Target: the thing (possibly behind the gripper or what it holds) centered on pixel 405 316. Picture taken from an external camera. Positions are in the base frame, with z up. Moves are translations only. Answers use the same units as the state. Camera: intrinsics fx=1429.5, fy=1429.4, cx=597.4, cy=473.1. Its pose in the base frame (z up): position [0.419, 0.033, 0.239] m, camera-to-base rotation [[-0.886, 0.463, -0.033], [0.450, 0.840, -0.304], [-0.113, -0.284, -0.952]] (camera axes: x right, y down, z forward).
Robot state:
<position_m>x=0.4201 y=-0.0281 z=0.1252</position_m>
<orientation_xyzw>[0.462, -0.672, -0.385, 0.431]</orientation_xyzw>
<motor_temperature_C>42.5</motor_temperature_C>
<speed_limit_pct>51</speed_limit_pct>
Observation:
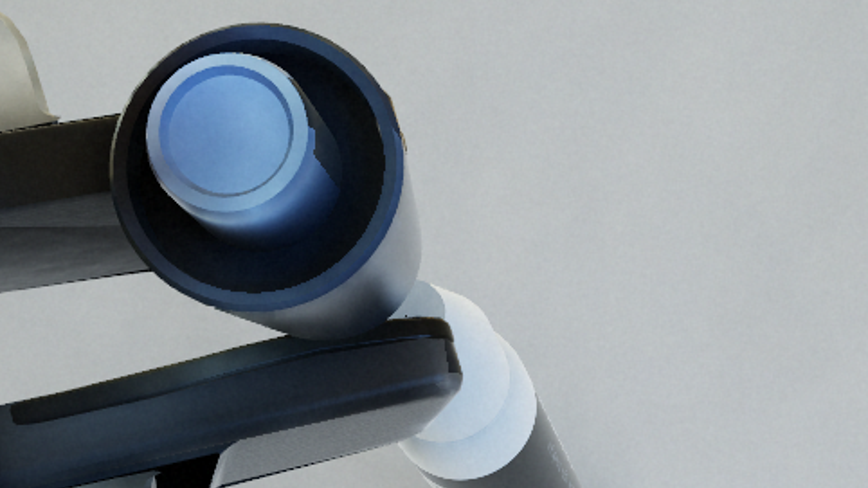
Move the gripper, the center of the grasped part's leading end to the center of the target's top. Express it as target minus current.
x=-0.0021 y=-0.0048 z=-0.0264
